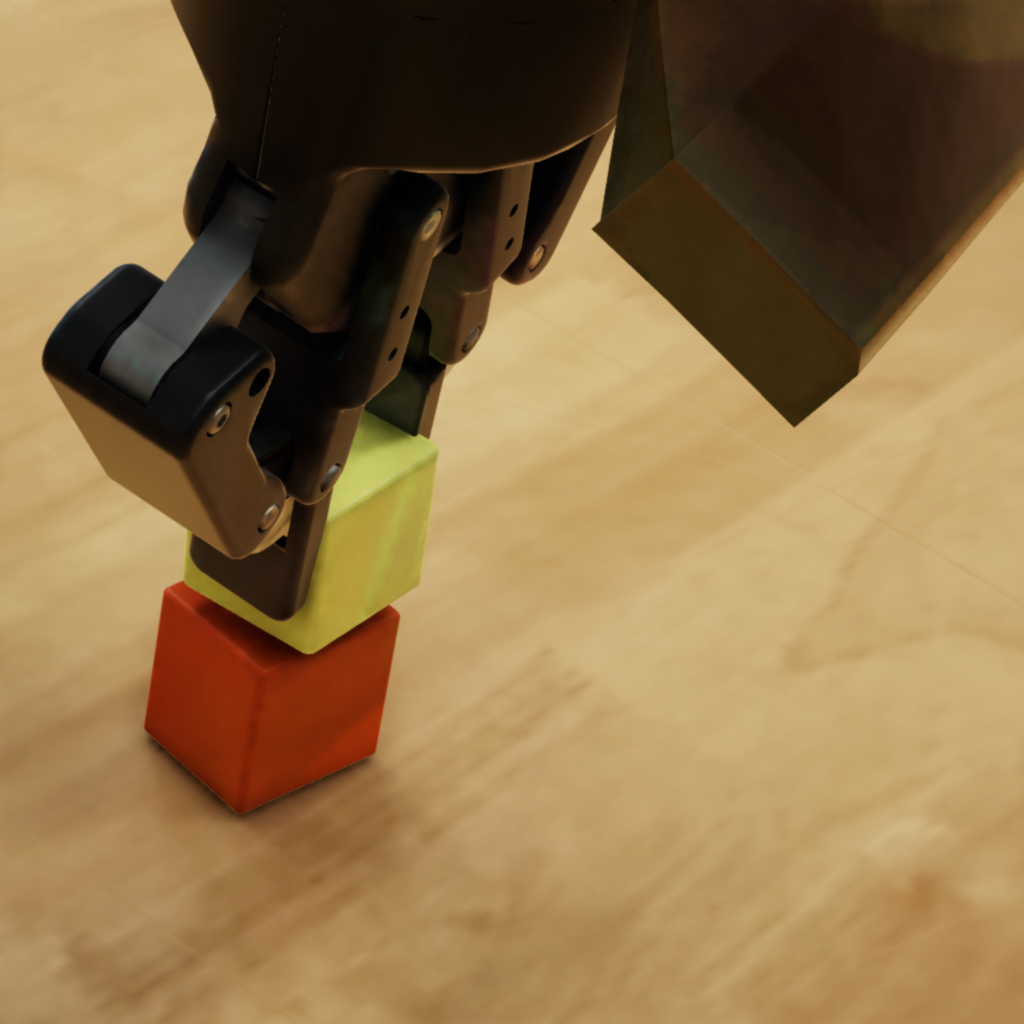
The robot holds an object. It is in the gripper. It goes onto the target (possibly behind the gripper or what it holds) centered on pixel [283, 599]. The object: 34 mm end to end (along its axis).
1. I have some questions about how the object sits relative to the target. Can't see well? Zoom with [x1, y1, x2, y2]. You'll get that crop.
[0, 220, 510, 730]
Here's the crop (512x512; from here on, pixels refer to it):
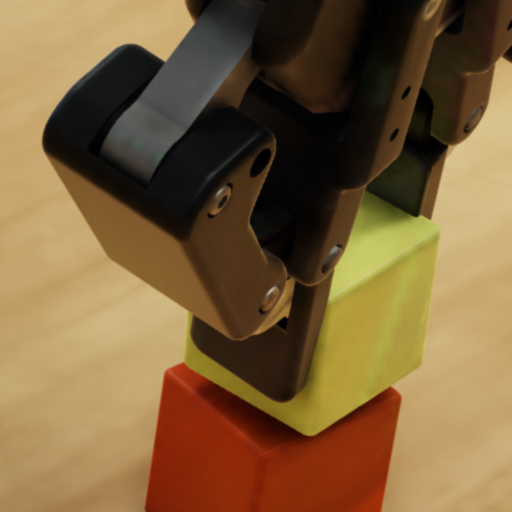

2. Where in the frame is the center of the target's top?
[284, 381]

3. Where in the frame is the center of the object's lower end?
[303, 363]

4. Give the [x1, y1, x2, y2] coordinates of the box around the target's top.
[161, 310, 407, 455]

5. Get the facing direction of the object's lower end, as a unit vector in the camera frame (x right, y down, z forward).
[-0.11, 0.69, 0.72]

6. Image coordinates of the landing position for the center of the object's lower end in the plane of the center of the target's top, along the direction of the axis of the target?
[299, 386]

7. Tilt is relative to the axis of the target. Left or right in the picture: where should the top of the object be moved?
Right

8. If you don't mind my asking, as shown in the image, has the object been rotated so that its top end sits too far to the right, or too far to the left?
Its top end sits 3° too far to the left.

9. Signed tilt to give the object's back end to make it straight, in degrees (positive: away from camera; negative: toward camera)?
+10°

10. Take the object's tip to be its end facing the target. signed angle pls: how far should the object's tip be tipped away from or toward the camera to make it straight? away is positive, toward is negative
-10°
